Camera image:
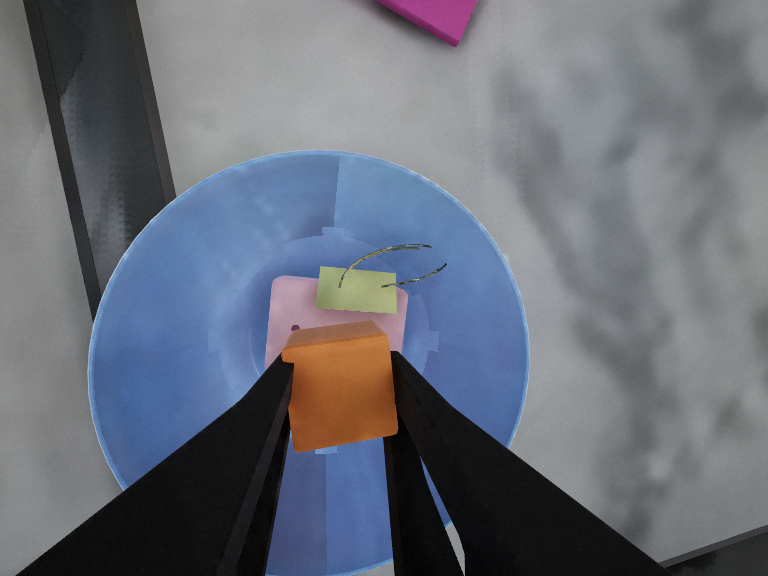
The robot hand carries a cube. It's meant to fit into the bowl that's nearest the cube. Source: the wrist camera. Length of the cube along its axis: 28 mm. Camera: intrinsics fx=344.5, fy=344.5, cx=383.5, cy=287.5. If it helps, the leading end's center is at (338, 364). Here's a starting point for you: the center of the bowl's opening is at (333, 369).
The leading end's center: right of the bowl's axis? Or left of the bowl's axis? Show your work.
Leading end at (338, 364), bowl at (333, 369)
Gap along the axis ≈ 2.1 mm
Pushed straight in, it lands at (337, 363)
Its miss has a component of 4.5 px right
Scale that way ≈ 2.96 px/mm
Offset = 4.5 / 2.96 = 1.5 mm
Answer: Right
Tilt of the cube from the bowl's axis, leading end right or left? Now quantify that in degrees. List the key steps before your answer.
Leading end at (338, 364)
20 mm back along its center line: (340, 384)
If it were straight, that would be at (341, 383)
The difference has a component of 0.7 px left
At about 3.61 px/mm, that's 0.7 / 3.61 = 0.2 mm
Its back end leans asin(0.2 / 20) = 1° that way, so its leading end points right
Answer: Right, 1°
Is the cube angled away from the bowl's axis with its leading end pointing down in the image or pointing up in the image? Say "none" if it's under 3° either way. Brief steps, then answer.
Leading end at (338, 364)
20 mm back along its center line: (340, 384)
If it were straight, that would be at (341, 383)
The difference has a component of 1.3 px down in the image
At about 3.55 px/mm, that's 1.3 / 3.55 = 0.4 mm
Its back end leans asin(0.4 / 20) = 1° that way, so its leading end points up in the image
Answer: none
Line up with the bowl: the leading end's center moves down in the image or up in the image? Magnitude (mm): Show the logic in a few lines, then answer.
Leading end at (338, 364), bowl at (333, 369)
Gap along the axis ≈ 2.1 mm
Pushed straight in, it lands at (337, 363)
Its miss has a component of 6.0 px up in the image
Scale that way ≈ 2.9 px/mm
Offset = 6.0 / 2.9 = 2.1 mm
Answer: Down, 2.1 mm
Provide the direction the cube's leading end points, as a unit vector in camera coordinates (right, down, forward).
[-0.17, -0.05, 0.98]
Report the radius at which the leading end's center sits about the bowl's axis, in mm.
2.6 mm
